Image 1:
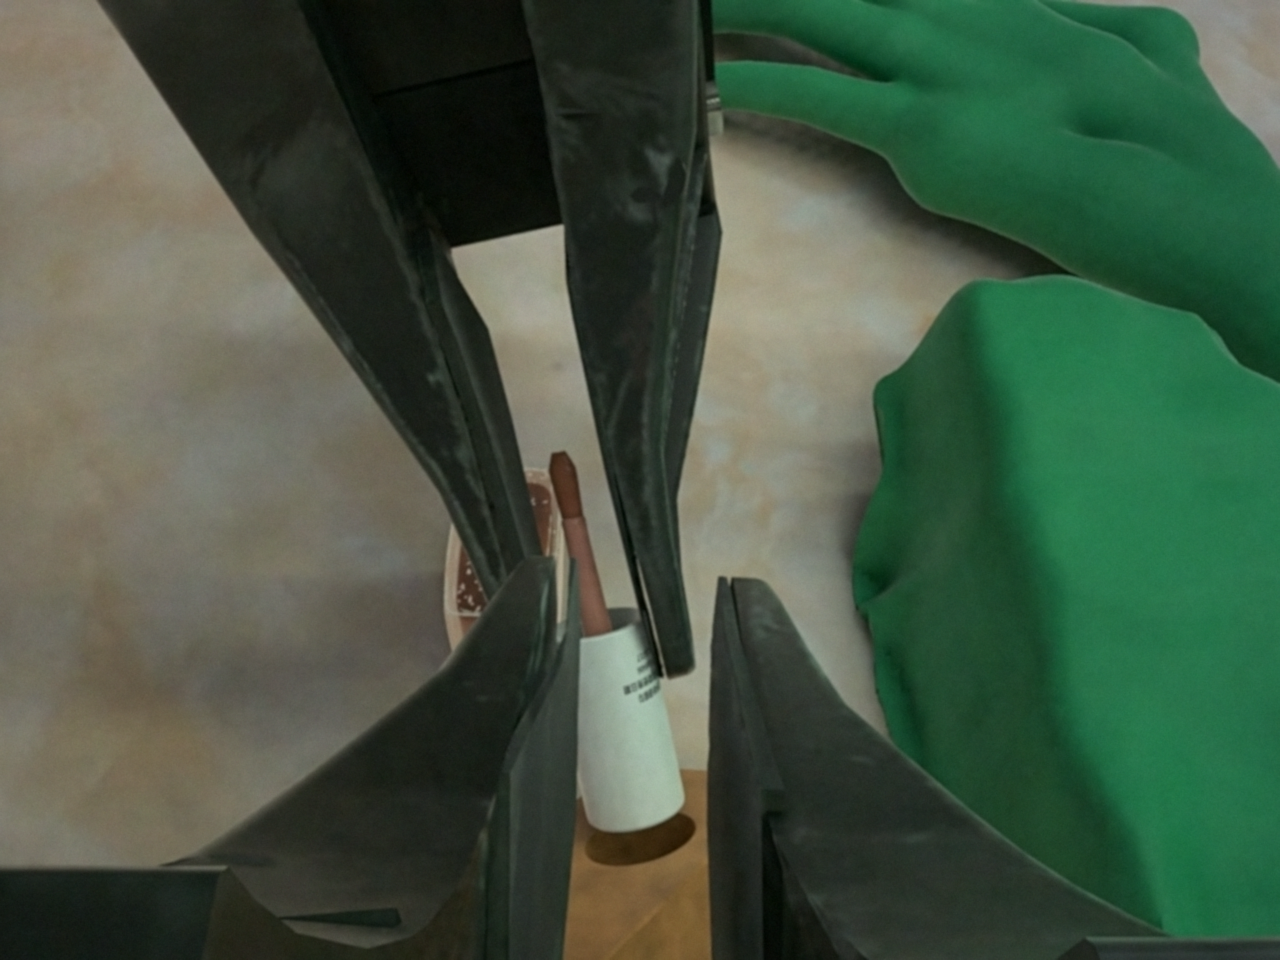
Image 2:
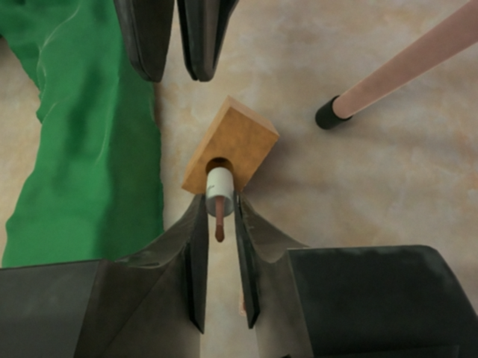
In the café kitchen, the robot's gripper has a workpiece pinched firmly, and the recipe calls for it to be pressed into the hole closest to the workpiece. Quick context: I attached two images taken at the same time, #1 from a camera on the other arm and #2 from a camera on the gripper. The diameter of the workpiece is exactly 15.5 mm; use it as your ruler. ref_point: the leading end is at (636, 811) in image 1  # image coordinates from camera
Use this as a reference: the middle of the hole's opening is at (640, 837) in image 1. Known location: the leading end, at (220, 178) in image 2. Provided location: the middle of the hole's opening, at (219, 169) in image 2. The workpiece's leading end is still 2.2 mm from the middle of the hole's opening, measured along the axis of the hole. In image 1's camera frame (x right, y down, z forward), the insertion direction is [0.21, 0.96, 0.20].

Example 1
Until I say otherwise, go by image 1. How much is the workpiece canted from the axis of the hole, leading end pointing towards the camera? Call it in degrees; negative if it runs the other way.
0
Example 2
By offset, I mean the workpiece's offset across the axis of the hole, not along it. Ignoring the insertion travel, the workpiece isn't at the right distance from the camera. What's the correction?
Bring it closer to the camera.
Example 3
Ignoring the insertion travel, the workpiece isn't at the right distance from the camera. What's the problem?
It's too far from the camera.
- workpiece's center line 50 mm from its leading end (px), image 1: (569, 504)
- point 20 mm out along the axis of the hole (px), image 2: (219, 185)
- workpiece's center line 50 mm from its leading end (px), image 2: (219, 229)
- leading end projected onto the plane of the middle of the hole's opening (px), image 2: (220, 176)
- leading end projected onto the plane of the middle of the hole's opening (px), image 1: (639, 824)
